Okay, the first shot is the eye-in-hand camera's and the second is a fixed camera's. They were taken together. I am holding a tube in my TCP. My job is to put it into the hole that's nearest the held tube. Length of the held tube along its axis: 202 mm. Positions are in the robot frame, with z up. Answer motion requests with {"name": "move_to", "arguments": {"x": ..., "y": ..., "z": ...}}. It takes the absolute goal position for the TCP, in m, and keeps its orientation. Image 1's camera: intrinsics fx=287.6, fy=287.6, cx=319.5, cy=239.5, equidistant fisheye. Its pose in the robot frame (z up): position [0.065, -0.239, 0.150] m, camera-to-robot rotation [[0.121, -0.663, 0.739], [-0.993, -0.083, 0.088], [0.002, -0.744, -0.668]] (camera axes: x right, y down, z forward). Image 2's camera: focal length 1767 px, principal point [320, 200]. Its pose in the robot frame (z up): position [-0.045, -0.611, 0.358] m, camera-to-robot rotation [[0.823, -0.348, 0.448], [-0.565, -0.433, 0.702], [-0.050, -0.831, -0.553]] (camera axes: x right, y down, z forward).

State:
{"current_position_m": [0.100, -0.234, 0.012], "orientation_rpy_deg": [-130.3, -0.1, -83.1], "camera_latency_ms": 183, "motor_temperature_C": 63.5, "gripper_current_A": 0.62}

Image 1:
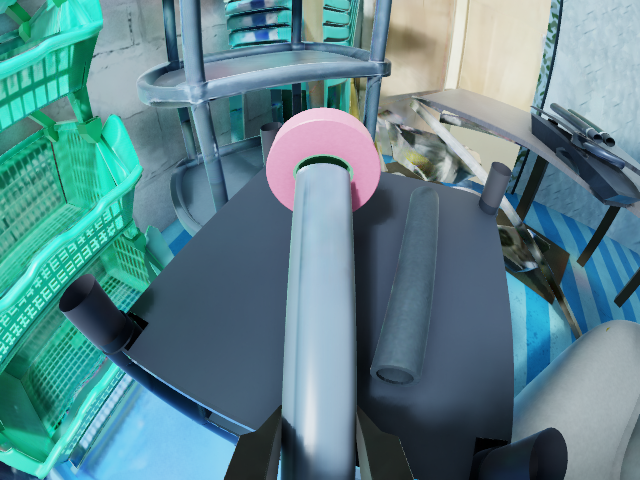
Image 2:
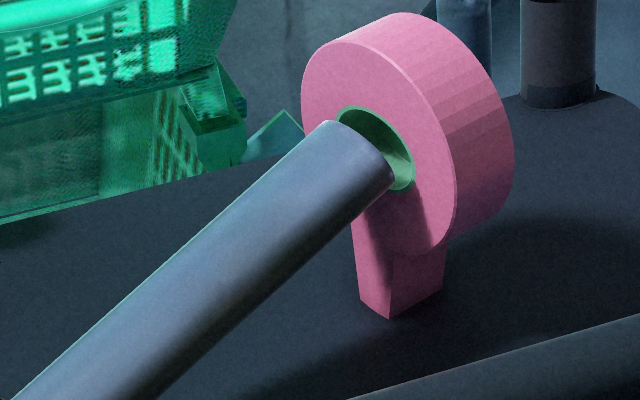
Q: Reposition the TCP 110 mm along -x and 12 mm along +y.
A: {"name": "move_to", "arguments": {"x": -0.010, "y": -0.222, "z": 0.012}}
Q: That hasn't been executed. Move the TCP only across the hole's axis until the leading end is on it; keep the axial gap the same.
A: {"name": "move_to", "arguments": {"x": 0.100, "y": -0.234, "z": 0.010}}
